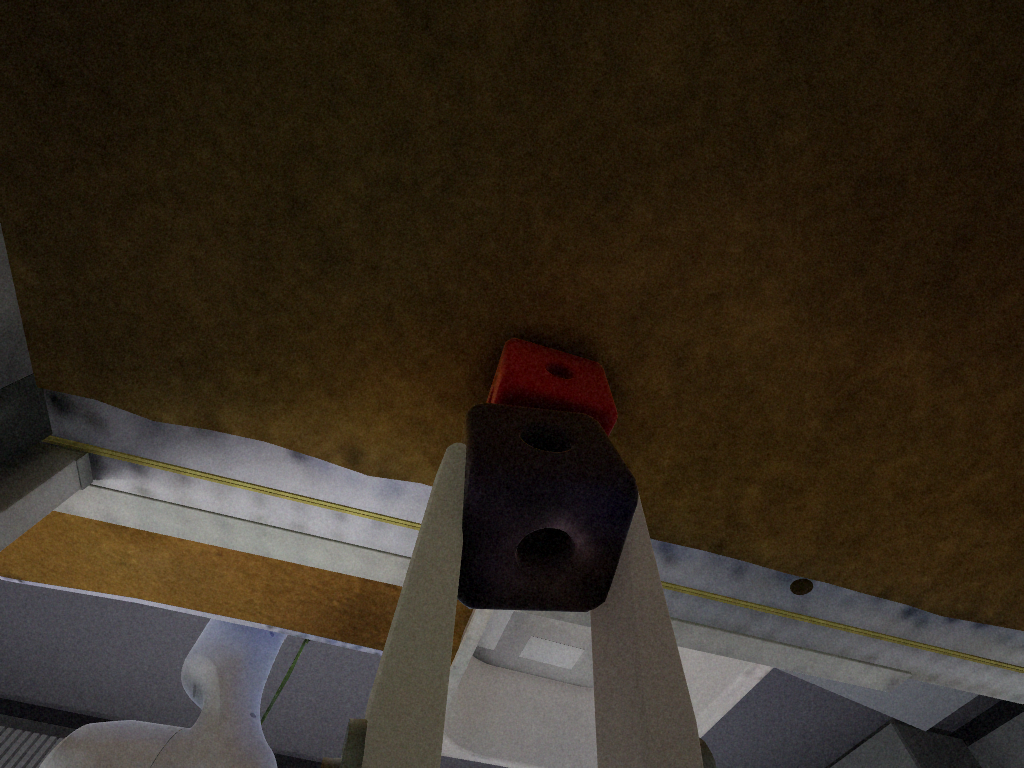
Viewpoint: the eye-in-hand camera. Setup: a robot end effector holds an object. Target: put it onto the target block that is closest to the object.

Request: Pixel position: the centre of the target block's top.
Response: (542, 448)
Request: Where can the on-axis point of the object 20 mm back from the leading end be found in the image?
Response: (533, 508)
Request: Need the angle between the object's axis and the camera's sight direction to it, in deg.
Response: 32.9
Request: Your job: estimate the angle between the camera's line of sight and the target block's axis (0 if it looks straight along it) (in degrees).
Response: 36.1
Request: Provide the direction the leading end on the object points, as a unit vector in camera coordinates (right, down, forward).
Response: [-0.12, -0.38, 0.92]
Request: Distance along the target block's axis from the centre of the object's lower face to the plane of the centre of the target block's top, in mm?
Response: 5.1 mm
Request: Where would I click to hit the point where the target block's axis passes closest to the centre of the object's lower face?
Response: (542, 459)
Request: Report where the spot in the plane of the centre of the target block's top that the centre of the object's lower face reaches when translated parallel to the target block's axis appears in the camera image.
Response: (522, 450)
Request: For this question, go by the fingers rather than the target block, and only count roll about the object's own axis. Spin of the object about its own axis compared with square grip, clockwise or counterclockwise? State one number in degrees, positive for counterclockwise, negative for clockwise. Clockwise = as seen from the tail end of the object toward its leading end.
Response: 5.3
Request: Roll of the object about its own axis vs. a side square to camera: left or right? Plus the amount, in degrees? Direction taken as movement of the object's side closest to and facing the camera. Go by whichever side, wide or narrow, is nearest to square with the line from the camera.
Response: 23.2 degrees right
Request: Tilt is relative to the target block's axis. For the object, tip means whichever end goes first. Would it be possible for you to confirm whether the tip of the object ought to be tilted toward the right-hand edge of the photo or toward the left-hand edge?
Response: It ought to be tilted toward the right-hand edge.
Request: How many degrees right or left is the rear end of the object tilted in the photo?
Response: 9.8° right.
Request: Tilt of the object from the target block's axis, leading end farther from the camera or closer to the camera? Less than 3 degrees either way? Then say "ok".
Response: farther
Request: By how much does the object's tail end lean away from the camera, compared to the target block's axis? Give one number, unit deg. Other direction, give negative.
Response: -5.8
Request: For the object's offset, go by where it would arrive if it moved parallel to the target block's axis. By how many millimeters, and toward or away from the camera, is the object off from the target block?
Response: 0.8 mm away from the camera.
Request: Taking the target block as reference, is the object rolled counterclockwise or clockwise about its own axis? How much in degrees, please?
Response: 6.1 degrees counterclockwise
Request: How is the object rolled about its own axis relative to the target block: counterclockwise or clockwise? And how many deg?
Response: 6.1 degrees counterclockwise
